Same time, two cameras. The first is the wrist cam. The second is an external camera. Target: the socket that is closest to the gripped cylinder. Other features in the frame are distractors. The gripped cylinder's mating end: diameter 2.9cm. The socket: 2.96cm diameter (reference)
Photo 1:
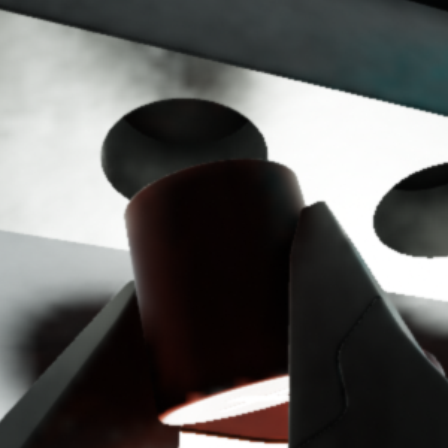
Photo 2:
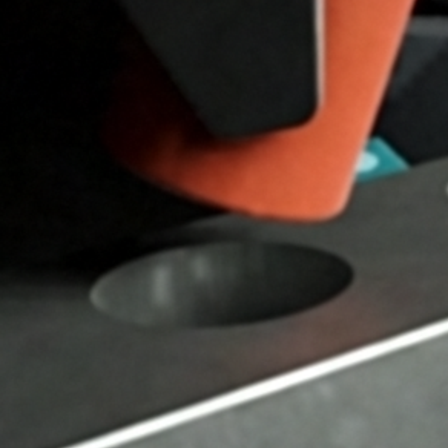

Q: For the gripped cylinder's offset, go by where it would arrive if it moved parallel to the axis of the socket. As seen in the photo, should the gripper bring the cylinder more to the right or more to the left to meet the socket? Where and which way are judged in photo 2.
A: It should bring it more to the left.
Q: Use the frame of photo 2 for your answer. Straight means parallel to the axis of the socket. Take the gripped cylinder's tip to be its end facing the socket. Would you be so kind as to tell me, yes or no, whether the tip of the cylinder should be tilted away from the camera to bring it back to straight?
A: No
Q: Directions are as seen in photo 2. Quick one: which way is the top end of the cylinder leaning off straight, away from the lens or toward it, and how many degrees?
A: Toward the lens, 4°
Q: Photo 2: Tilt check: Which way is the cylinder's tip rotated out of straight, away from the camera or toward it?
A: The tip is rotated 4° away from the camera.
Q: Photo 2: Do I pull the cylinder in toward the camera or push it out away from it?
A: Pull it in toward the camera, 5 mm.
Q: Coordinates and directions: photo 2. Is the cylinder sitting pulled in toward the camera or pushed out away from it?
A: Pushed out away from the camera, 5 mm.
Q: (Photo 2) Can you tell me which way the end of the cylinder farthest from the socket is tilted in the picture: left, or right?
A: Right
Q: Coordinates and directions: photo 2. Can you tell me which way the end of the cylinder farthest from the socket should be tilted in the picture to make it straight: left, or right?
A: Left
